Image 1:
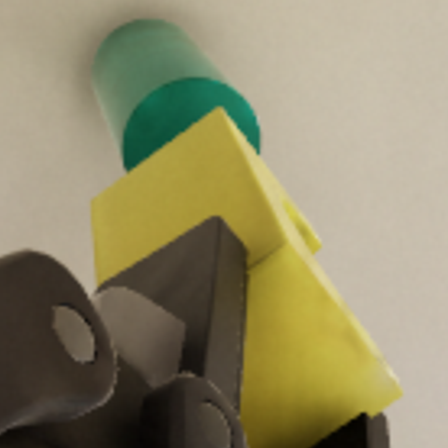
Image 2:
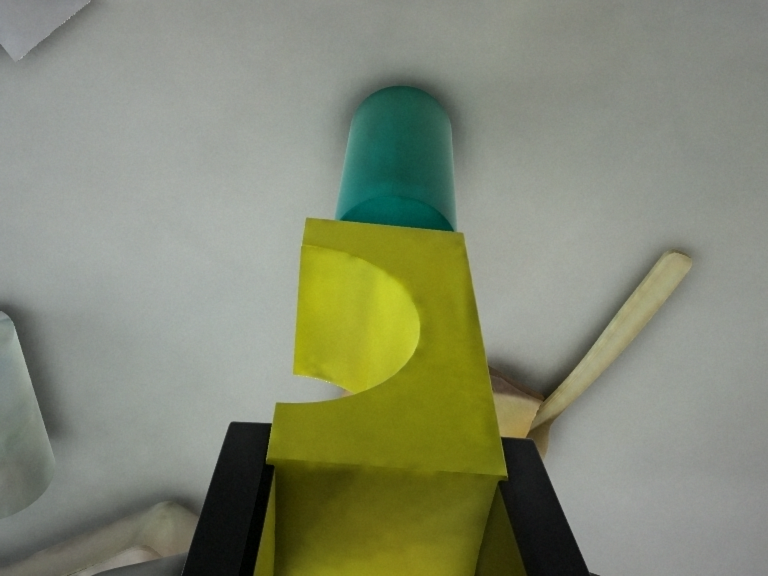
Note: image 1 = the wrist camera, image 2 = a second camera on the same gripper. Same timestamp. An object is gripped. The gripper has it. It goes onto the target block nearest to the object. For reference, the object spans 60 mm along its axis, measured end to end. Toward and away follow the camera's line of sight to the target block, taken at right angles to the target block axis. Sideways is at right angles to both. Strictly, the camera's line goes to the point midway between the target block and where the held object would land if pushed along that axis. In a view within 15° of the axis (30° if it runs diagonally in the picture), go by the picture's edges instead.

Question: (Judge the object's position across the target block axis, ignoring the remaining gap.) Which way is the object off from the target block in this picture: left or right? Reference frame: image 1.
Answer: left
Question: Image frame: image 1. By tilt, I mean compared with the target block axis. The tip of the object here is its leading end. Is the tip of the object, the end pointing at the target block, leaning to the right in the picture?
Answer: Yes
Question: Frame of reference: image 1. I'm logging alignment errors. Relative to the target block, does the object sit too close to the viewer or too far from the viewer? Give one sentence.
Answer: It sits too far from the viewer.
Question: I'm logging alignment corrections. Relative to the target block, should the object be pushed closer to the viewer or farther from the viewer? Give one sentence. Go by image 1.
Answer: It should be pushed closer to the viewer.
